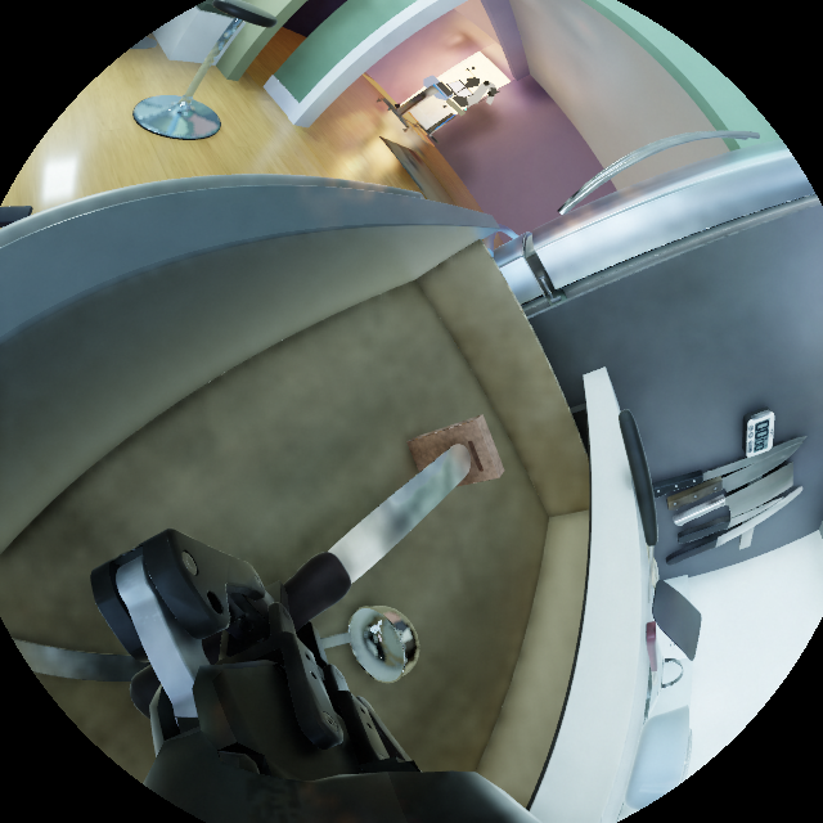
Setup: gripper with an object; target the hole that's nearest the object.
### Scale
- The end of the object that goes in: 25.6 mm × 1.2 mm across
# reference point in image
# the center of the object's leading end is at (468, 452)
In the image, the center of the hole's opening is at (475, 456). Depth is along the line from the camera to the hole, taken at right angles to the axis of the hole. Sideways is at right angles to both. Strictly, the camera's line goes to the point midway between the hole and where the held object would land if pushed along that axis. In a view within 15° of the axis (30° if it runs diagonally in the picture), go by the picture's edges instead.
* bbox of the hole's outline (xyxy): [467, 440, 483, 471]
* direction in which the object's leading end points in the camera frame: [0.59, -0.33, 0.74]
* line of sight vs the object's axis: 38°
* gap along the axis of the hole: 1 mm
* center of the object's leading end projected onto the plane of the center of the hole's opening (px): (469, 451)
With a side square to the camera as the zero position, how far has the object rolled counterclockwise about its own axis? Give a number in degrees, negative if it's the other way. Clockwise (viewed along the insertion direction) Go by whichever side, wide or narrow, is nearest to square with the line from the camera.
-24
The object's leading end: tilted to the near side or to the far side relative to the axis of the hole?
near side
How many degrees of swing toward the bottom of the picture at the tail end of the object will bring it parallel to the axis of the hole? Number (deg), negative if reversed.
0
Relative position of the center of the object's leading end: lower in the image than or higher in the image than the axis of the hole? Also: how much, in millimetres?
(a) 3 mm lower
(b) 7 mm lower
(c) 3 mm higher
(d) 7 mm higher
d
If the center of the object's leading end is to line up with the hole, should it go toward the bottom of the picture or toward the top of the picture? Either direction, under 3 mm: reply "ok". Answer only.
down
